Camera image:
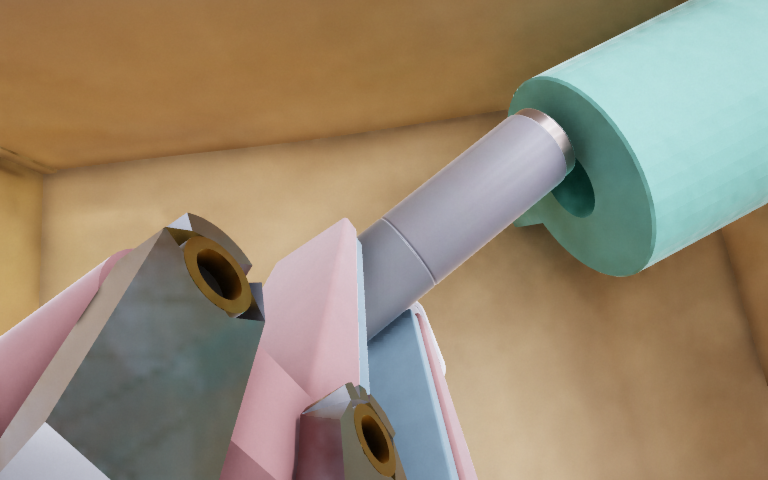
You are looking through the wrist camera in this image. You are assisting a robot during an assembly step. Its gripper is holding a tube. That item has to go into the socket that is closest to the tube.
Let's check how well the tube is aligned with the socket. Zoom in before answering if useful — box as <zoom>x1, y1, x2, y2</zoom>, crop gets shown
<zoom>240, 0, 620, 380</zoom>
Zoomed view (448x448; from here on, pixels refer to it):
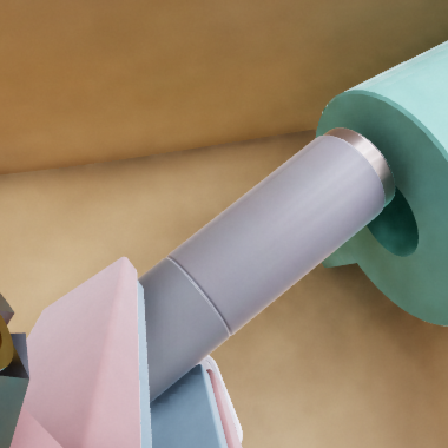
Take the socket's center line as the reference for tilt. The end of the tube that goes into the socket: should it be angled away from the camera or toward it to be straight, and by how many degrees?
Toward the camera, 2°
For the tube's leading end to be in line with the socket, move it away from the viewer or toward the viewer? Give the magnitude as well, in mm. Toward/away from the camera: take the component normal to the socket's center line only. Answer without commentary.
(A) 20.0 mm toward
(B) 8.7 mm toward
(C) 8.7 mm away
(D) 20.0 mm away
C
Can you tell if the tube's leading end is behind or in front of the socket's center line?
in front
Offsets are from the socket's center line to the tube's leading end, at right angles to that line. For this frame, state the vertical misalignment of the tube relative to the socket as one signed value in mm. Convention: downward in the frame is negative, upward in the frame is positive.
+12.6 mm
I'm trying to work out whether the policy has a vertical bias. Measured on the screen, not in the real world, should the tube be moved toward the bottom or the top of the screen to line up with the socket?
Bottom
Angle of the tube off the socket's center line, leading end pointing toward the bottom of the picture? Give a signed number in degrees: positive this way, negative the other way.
-12
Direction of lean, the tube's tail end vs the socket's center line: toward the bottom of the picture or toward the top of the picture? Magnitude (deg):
down, 12°
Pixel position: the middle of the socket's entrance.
[385, 214]
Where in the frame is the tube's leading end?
[358, 166]
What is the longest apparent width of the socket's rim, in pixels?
95 px
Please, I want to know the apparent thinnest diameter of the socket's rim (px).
47 px
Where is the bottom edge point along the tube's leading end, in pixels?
[387, 203]
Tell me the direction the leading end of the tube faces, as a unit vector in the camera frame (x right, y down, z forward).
[0.78, -0.62, 0.10]
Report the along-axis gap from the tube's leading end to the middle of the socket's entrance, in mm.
4.8 mm
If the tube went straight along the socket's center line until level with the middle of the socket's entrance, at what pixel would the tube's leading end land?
[377, 157]
